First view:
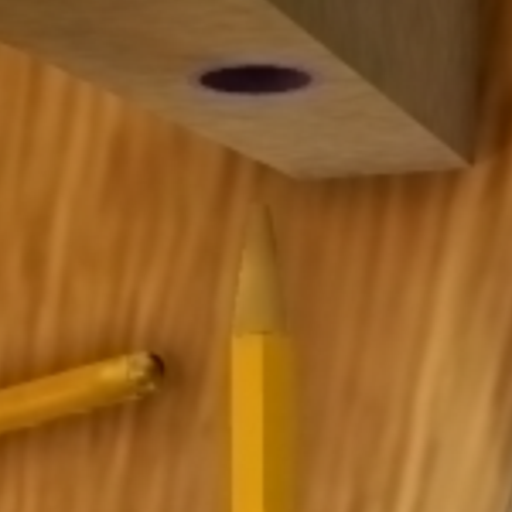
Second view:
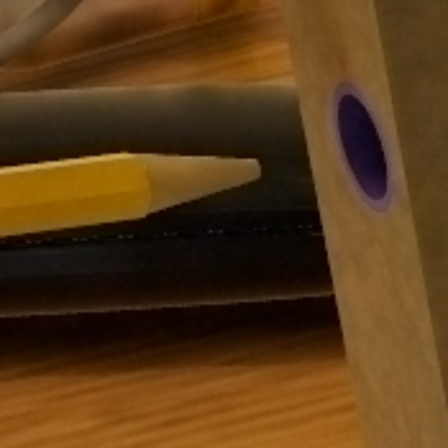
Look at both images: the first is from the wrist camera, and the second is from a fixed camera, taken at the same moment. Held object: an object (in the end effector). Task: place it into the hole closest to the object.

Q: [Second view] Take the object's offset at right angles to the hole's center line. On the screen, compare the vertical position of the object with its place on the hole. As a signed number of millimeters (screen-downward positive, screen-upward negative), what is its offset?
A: -1 mm
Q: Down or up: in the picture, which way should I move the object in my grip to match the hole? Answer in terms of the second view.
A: down
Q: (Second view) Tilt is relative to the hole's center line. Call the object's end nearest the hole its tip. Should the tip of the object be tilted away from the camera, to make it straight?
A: No
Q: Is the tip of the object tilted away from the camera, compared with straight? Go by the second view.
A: Yes
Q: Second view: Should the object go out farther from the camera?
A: Yes
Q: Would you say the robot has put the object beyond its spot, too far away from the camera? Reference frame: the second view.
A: No
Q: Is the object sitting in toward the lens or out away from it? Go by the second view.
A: in
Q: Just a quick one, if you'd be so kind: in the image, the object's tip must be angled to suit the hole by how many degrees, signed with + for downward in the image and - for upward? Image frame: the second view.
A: -9.4°
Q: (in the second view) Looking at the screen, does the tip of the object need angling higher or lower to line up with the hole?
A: Higher
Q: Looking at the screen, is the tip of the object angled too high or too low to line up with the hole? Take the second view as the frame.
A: Too low
